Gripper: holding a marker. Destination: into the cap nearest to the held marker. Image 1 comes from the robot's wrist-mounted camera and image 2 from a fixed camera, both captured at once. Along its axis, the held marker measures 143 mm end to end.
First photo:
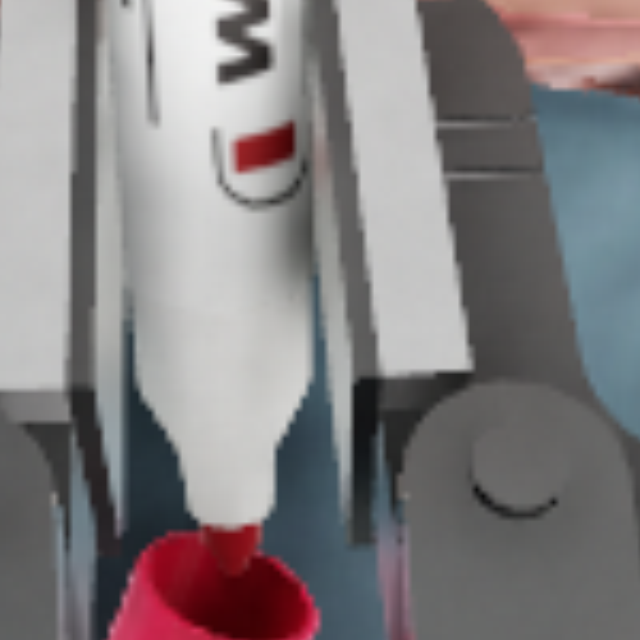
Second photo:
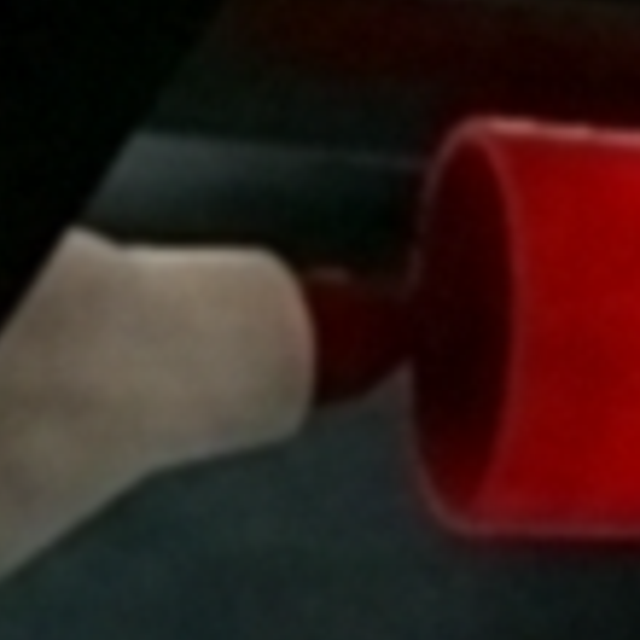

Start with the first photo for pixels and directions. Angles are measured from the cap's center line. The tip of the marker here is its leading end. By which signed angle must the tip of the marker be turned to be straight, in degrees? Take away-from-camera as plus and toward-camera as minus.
-6°

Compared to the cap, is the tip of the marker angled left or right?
Right.

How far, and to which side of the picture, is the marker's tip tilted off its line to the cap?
20° to the right

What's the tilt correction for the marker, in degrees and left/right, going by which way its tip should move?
20° left
